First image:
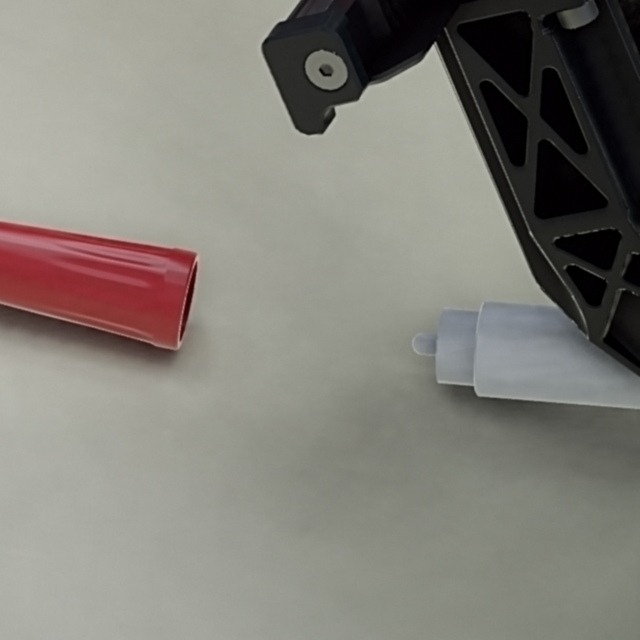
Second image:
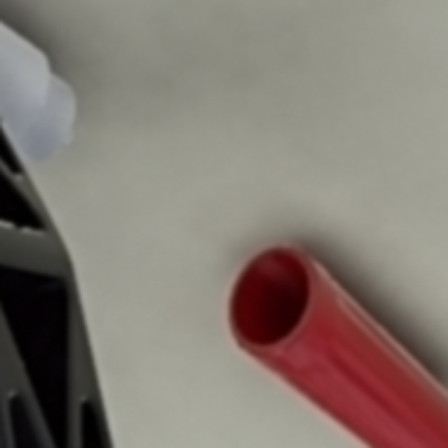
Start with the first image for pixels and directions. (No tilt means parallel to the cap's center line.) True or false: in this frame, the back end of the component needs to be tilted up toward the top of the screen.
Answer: False
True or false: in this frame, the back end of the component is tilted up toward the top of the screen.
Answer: True
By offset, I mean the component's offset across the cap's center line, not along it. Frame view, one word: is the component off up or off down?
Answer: up
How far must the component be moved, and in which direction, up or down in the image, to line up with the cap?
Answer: 1 mm down
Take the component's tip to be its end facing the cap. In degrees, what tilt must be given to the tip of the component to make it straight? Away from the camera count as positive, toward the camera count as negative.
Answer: -6.3°
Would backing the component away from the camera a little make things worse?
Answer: Yes
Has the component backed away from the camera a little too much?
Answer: Yes
